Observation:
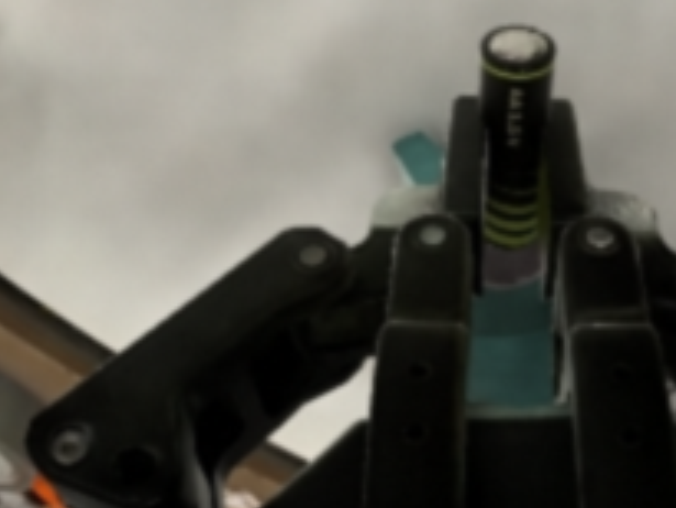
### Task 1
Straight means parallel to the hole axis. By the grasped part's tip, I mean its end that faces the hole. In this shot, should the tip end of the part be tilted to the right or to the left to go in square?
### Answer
It should be tilted to the right.

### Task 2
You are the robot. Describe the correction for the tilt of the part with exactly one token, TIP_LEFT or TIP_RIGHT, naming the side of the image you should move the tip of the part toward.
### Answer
TIP_RIGHT

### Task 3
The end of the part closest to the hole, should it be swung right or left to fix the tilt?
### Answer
It should be swung right.

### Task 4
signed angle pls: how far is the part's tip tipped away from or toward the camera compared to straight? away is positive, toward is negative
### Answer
+5°

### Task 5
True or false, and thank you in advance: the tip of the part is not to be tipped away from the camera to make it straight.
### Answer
True

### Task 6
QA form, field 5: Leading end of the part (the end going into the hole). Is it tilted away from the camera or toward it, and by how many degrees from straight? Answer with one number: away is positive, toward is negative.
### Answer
5°

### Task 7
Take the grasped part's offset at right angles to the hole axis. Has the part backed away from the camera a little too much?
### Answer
No

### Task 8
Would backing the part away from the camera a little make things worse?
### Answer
No

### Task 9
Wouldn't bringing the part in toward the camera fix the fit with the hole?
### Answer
No
